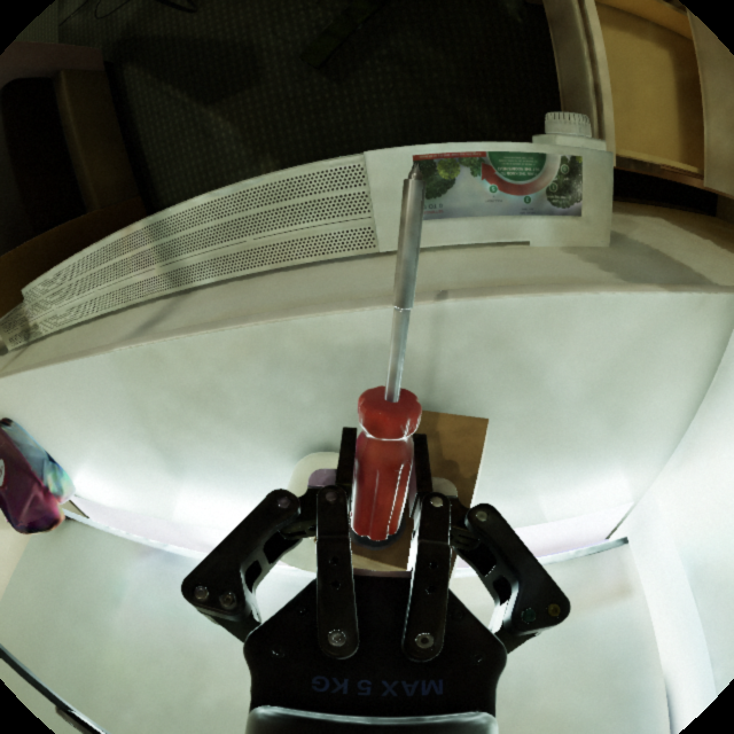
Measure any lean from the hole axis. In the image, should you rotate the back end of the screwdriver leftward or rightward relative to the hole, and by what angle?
Leftward, 16°
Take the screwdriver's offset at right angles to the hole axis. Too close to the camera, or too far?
Too close.
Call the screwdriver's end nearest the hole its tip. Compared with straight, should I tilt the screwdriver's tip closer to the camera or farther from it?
Farther from the camera.
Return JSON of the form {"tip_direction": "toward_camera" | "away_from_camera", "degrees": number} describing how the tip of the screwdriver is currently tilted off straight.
{"tip_direction": "toward_camera", "degrees": 5}
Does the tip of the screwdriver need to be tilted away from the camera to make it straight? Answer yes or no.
yes
